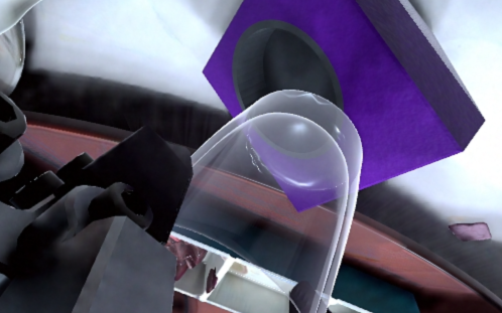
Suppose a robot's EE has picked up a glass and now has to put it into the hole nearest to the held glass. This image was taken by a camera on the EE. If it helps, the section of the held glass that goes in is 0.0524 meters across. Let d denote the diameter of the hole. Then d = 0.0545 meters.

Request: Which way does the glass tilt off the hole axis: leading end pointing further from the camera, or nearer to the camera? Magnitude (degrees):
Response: 14° further
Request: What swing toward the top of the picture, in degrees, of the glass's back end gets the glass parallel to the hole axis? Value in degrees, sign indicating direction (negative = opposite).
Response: 14
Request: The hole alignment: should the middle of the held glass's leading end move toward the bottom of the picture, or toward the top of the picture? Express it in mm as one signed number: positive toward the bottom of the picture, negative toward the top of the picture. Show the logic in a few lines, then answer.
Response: Leading end at (300, 144), hole at (281, 94)
Gap along the axis ≈ 7.9 mm
Pushed straight in, it lands at (312, 136)
Its miss has a component of 51.9 px toward the bottom of the picture
Scale that way ≈ 2.4 px/mm
Offset = 51.9 / 2.4 = 21.6 mm
Final answer: -21.6
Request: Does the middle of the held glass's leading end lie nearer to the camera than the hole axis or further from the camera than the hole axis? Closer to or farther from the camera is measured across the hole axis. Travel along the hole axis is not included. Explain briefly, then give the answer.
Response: Leading end at (300, 144), hole at (281, 94)
Gap along the axis ≈ 7.9 mm
Pushed straight in, it lands at (312, 136)
Its miss has a component of 5.4 px nearer to the camera
Scale that way ≈ 1.64 px/mm
Offset = 5.4 / 1.64 = 3.3 mm
Final answer: Nearer
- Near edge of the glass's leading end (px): (348, 115)
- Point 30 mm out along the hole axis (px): (226, 123)
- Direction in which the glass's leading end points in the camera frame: [0.38, -0.53, 0.76]
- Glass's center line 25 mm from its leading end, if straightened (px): (256, 175)
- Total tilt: 19°
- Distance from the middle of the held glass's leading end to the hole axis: 21.8 mm
